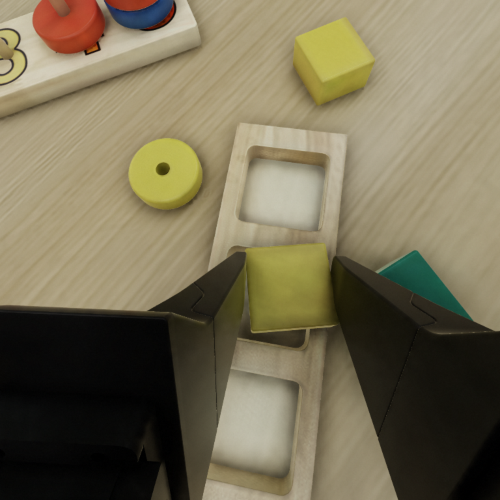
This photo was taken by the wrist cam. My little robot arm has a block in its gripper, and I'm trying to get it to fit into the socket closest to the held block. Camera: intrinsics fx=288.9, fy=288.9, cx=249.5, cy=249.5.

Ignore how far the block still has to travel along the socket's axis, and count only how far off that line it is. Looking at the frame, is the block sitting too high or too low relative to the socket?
Too high
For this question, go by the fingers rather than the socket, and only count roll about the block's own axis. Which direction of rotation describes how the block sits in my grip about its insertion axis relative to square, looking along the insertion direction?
Counterclockwise
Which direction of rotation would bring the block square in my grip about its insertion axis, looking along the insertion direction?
Clockwise
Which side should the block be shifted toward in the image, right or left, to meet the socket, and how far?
Left, 8 mm
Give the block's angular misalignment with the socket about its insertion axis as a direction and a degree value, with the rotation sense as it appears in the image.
anticlockwise 14 deg
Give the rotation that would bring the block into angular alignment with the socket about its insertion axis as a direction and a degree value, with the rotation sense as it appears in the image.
clockwise 14 deg
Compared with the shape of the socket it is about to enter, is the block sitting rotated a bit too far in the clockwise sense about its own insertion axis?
No
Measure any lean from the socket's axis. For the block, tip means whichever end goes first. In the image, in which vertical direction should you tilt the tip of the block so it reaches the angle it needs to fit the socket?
Up
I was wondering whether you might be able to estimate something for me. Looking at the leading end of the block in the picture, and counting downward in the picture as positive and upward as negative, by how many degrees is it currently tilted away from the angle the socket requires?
+6°
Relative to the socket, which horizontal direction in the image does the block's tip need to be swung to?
Right
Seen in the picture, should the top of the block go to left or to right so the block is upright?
left
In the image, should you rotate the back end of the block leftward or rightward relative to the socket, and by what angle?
Leftward, 3°
